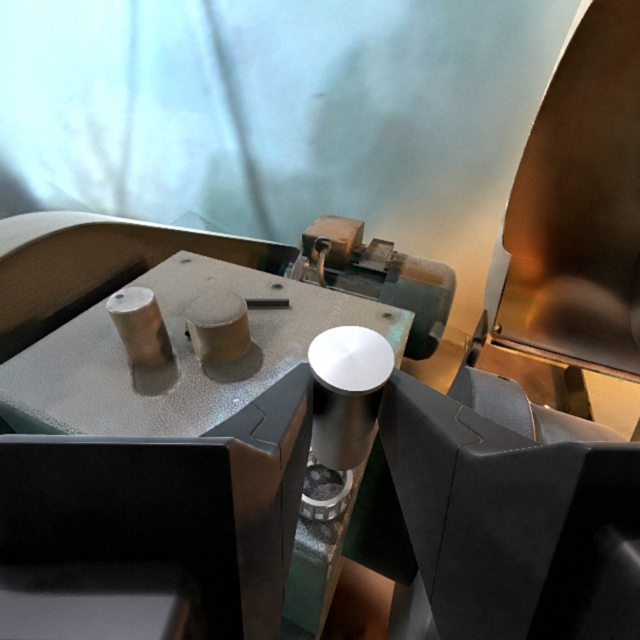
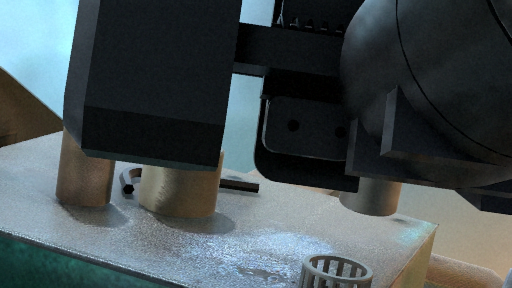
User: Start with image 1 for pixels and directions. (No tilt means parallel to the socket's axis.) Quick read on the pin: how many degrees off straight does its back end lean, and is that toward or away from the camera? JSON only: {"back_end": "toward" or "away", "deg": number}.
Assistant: {"back_end": "toward", "deg": 3.5}

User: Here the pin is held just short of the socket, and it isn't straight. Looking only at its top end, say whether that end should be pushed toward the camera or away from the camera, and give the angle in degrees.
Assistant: Away from the camera, 3.5°

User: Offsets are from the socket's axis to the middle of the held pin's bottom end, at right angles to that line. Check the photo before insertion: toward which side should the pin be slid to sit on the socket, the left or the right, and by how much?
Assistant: The left, 6 mm

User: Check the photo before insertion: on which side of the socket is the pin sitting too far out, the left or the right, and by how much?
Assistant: The right, 6 mm
